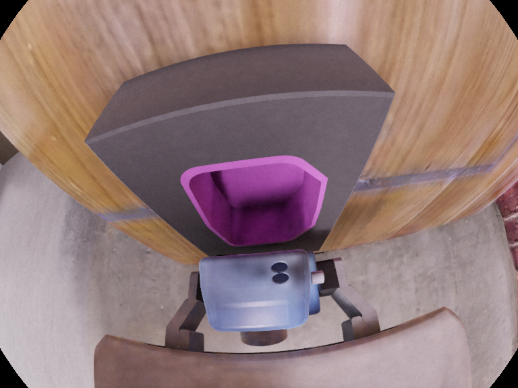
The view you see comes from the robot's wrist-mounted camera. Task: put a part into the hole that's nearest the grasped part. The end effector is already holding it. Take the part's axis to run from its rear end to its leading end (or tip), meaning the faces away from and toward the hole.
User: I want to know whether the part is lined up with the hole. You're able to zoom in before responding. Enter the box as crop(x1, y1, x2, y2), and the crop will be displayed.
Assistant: crop(90, 80, 370, 360)
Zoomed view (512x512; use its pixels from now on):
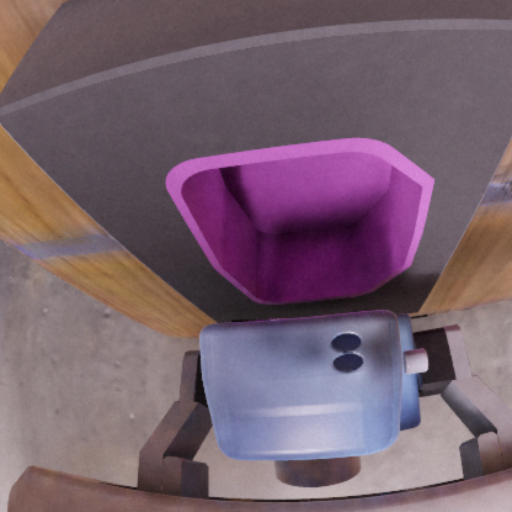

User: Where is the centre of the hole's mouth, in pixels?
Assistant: (313, 252)

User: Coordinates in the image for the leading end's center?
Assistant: (318, 318)

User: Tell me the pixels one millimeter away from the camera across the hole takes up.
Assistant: 1.5

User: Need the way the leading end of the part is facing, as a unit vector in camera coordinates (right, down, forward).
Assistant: [-0.09, -0.94, 0.32]

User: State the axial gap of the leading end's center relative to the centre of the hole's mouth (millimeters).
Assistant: 15.1

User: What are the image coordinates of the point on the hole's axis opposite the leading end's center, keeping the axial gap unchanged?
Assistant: (317, 304)

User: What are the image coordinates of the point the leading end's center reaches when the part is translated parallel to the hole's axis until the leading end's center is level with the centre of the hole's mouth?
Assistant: (314, 273)

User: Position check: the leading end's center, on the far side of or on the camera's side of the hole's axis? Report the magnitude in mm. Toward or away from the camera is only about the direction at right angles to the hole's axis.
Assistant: 16.0 mm to the far side

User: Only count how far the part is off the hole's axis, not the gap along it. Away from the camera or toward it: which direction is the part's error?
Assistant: Away from the camera.

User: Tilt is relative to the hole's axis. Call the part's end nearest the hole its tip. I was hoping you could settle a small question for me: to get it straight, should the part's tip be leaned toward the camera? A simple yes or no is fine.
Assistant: No

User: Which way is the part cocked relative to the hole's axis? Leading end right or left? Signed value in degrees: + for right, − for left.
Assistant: -1

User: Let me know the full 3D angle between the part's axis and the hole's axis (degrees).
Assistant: 13
